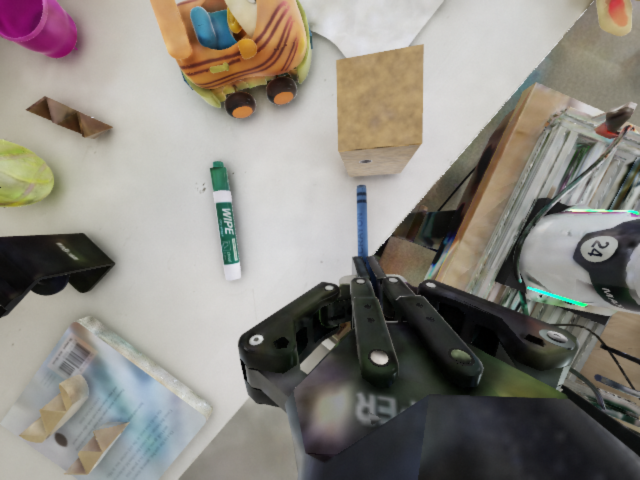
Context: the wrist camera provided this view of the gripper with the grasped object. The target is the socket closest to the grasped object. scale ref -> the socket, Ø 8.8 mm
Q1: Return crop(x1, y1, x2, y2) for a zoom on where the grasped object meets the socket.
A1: crop(310, 130, 410, 230)
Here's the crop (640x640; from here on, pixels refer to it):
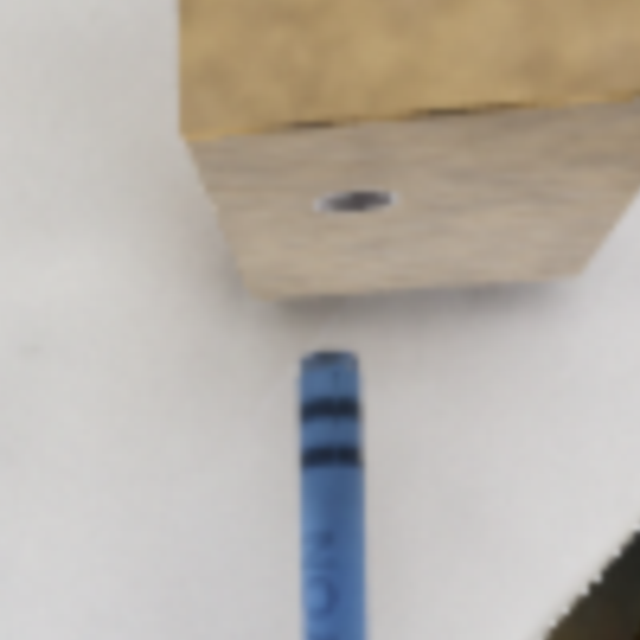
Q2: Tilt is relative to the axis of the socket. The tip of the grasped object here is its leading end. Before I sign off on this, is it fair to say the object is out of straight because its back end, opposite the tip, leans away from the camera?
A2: No
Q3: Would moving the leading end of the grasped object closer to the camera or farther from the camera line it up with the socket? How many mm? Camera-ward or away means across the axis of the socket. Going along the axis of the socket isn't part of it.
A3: Can't tell exactly from this view: somewhere between 11.0 mm closer and 3.0 mm farther. A closer look or another angle would help.
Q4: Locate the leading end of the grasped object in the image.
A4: (328, 358)
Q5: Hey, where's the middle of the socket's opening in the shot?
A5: (355, 201)
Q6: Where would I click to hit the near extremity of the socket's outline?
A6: (356, 192)
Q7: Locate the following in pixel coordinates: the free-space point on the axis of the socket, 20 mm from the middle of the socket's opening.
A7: (357, 368)
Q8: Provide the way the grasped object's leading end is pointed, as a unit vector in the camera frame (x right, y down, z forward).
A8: [-0.01, -1.00, 0.09]
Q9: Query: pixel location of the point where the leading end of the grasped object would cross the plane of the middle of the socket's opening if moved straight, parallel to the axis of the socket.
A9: (326, 204)
